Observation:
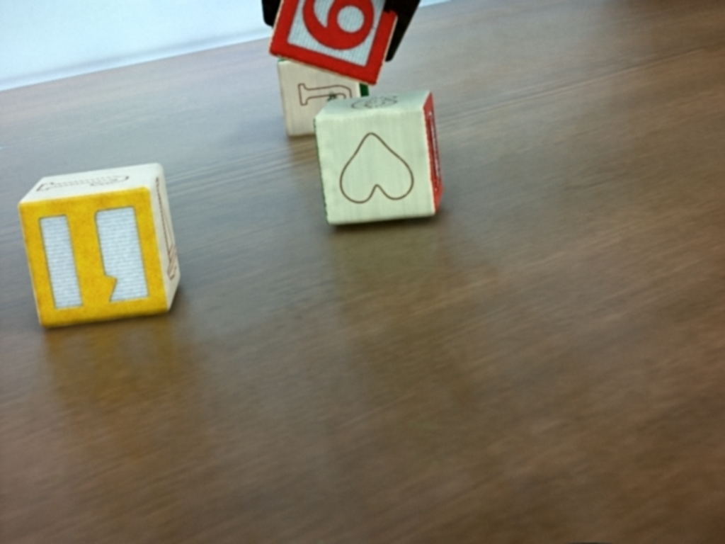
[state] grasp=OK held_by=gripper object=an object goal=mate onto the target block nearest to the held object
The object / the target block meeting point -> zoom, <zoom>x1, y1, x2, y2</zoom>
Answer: <zoom>120, 0, 460, 340</zoom>
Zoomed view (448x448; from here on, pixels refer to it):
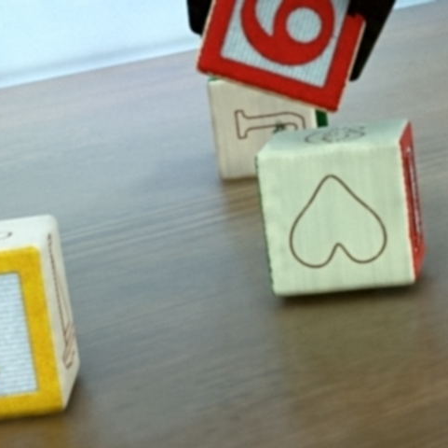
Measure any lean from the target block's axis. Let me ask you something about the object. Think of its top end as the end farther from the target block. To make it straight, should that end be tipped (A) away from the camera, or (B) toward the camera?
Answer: B
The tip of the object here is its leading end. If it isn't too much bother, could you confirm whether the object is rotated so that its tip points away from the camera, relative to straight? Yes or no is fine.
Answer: No
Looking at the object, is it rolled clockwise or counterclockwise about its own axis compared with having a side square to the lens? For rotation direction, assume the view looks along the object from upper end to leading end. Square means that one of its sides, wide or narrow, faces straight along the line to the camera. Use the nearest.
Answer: Counterclockwise
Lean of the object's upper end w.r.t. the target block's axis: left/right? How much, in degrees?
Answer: Right, 24°
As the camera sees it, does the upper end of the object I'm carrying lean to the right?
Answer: Yes
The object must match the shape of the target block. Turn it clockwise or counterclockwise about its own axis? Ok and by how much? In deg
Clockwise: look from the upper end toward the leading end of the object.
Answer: Clockwise, 10°
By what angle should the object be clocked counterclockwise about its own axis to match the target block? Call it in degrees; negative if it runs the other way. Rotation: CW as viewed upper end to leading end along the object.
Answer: -10
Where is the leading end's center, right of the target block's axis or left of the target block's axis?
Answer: Left
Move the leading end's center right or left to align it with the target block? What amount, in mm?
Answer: Right, 14 mm
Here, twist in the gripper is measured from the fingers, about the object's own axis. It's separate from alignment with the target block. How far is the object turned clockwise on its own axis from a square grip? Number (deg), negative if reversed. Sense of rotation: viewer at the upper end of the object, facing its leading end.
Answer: -9
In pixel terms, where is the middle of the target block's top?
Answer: [334, 134]
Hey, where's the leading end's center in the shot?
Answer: [262, 92]
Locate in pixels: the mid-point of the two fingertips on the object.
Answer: [278, 47]
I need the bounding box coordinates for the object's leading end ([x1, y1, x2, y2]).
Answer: [192, 71, 338, 116]
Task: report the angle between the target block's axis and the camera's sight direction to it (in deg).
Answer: 82°
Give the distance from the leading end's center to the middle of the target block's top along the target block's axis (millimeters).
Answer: 11 mm
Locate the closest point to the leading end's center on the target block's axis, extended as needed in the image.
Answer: [328, 83]
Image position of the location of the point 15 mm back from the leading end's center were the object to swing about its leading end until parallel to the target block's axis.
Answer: [253, 19]
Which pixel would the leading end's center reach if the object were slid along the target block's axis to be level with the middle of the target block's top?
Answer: [269, 144]
